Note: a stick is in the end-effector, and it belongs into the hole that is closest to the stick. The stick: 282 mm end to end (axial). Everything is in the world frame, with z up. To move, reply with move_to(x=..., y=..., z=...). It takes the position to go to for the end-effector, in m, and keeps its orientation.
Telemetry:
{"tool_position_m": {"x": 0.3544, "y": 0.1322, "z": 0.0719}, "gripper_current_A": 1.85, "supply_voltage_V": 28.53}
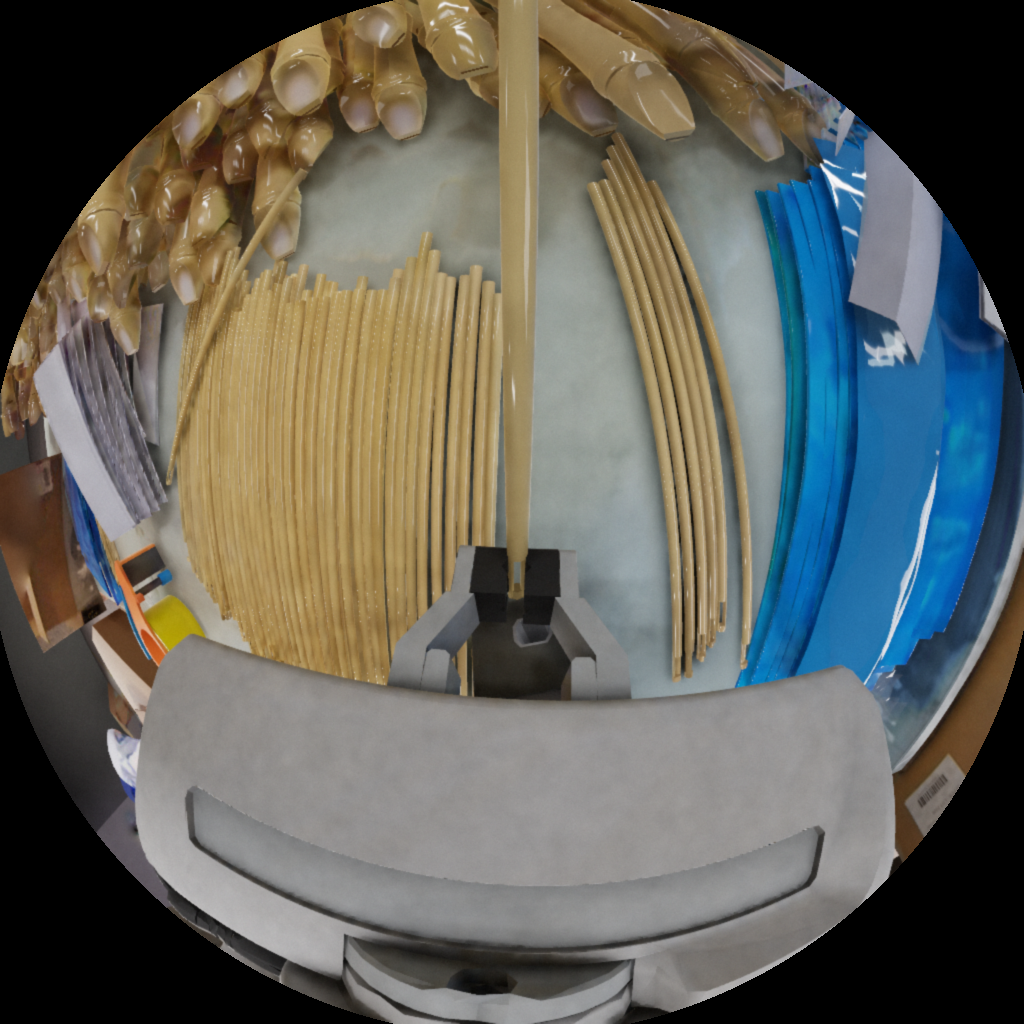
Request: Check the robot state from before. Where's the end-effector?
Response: {"x": 0.3544, "y": 0.1322, "z": 0.0719}
